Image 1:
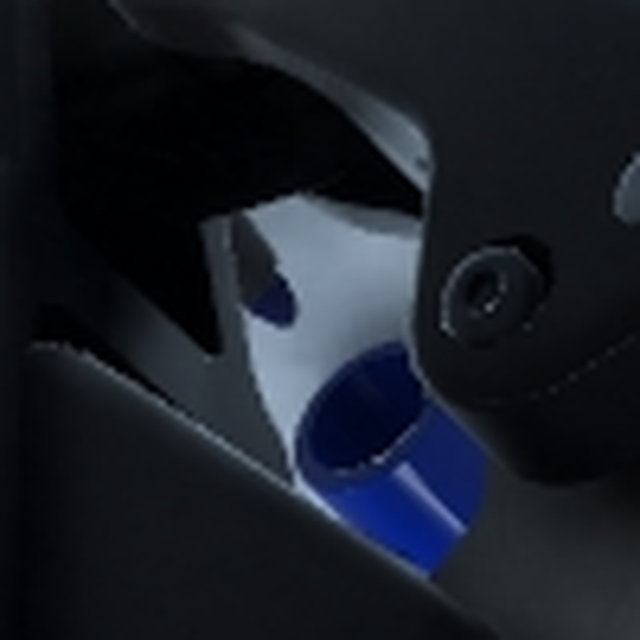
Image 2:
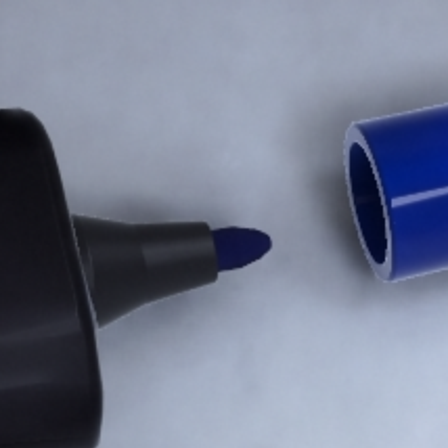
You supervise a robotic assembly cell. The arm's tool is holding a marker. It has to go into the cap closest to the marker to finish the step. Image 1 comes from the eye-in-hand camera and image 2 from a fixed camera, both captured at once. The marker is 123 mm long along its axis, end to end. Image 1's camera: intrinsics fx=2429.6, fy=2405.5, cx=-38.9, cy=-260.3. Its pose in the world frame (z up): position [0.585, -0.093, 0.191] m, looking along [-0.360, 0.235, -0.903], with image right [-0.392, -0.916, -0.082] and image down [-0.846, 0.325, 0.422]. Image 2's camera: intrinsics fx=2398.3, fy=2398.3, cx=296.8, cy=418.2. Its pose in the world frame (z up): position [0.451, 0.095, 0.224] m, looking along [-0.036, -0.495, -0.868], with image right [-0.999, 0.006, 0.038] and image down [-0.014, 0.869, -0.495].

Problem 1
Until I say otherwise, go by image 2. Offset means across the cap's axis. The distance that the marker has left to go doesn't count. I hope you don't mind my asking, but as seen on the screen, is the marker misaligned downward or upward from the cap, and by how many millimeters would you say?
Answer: Downward, 1.8 mm

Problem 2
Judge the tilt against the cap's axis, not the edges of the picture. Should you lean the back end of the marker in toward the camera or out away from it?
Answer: away

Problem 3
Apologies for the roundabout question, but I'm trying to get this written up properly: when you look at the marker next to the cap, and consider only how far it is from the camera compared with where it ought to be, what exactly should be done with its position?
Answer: Move it closer to the camera

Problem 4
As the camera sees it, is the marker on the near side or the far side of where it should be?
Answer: the far side

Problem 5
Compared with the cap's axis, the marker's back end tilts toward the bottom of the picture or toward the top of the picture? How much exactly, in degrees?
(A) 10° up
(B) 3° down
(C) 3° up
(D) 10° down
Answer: C

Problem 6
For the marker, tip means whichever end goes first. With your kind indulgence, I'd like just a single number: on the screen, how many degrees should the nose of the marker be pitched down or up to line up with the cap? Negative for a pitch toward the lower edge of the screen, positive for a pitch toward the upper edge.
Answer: +3°

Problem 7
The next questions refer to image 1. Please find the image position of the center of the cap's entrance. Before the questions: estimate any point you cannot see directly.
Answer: (368,411)

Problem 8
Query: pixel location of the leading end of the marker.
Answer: (292,322)

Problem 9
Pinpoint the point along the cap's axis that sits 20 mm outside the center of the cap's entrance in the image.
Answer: (240,271)

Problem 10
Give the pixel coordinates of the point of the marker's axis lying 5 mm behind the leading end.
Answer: (261,290)

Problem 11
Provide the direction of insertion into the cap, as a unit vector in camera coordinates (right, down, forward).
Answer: [0.63, 0.72, 0.28]

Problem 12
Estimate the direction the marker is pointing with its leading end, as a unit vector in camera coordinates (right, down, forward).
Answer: [0.63, 0.69, 0.36]

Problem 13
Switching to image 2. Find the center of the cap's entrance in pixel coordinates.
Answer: (368,203)

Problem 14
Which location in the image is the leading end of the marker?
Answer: (271,241)

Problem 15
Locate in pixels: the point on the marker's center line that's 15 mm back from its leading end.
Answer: (137,264)

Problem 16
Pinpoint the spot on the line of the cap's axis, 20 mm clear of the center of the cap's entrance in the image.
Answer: (189,242)

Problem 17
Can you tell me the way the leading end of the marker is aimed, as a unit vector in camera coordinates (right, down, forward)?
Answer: [0.95, -0.18, 0.24]

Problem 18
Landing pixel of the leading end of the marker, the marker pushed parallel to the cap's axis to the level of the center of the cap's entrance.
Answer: (368,220)

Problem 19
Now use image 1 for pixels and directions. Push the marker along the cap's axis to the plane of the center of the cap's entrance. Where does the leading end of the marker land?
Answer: (361,397)
